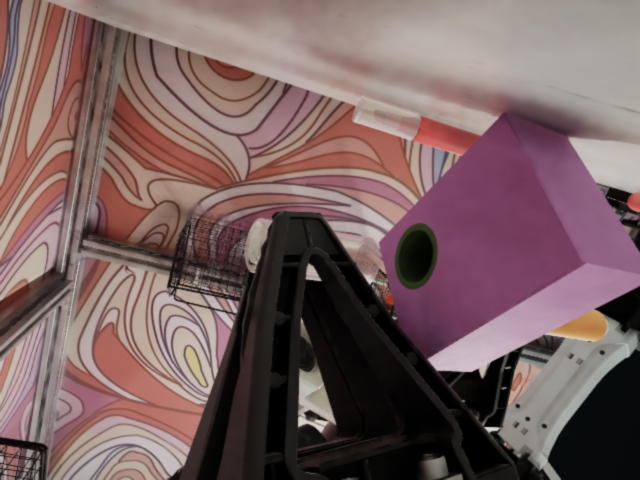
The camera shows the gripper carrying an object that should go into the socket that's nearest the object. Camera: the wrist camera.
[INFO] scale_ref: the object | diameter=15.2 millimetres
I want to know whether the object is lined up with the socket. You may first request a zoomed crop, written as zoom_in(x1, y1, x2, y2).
zoom_in(140, 150, 460, 470)
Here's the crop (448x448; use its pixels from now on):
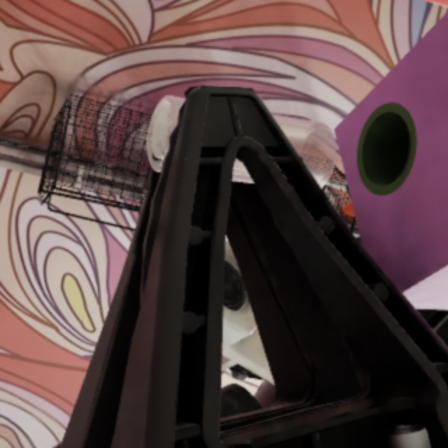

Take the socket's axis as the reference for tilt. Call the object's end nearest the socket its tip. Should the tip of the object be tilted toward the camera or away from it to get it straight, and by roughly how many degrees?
Toward the camera, 1.6°

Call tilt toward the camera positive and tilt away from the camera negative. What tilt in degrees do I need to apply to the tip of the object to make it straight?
+1.6°

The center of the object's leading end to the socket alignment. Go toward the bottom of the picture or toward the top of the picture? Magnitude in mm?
4.2 mm up

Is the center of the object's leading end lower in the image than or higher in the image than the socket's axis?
Lower

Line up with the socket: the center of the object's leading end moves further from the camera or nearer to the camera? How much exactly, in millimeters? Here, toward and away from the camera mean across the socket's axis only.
7.8 mm nearer

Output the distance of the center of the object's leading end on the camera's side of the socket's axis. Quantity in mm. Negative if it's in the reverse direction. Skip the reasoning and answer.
-7.8
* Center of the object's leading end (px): (316, 156)
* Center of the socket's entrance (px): (384, 148)
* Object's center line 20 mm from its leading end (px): (235, 144)
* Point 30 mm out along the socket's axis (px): (263, 126)
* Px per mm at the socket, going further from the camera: 2.9
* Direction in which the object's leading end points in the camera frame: [0.88, 0.15, 0.45]
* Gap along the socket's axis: 12.0 mm
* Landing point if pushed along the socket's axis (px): (360, 163)
